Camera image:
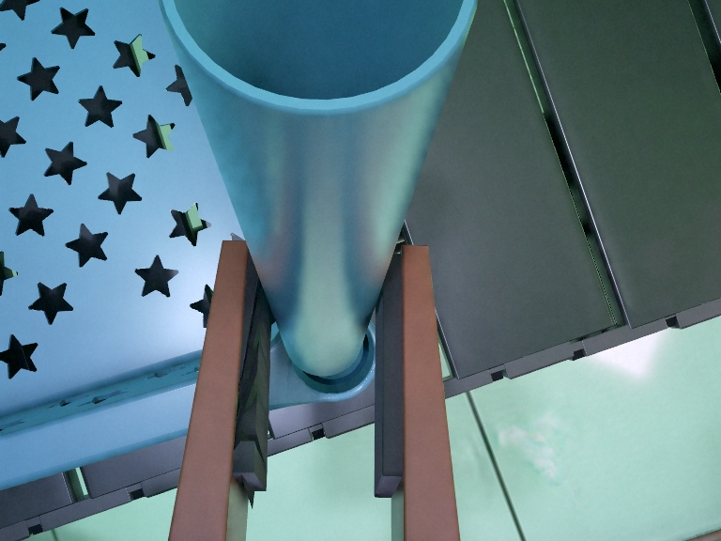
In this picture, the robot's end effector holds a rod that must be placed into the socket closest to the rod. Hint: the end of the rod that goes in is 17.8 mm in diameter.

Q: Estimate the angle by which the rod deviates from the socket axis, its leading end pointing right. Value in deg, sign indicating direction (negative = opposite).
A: 0

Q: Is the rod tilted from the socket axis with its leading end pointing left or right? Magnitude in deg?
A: 0°

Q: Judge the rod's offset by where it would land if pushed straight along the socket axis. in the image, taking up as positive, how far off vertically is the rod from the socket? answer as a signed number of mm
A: +3.5 mm

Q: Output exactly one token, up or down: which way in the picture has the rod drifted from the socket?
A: up

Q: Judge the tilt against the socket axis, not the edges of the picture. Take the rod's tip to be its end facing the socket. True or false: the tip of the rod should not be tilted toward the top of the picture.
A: False

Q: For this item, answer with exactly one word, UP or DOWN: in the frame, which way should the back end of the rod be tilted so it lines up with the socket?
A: DOWN

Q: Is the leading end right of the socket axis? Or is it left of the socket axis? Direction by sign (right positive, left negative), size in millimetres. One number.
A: -2.1

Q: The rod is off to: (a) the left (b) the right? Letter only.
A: a

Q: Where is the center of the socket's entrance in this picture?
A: [332, 351]

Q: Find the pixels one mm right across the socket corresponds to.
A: 4.3

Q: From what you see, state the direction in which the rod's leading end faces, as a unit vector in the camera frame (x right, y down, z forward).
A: [-0.04, 0.27, 0.96]

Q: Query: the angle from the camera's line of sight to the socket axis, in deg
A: 4

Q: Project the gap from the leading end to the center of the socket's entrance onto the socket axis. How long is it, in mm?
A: Unclear from nearly end-on: about 0 to 17 mm. A side view would help.

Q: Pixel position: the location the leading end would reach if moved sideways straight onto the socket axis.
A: [332, 353]

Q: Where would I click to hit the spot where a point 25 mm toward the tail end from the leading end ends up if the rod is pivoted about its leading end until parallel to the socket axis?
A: [323, 344]

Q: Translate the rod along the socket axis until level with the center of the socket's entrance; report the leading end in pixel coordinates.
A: [323, 336]
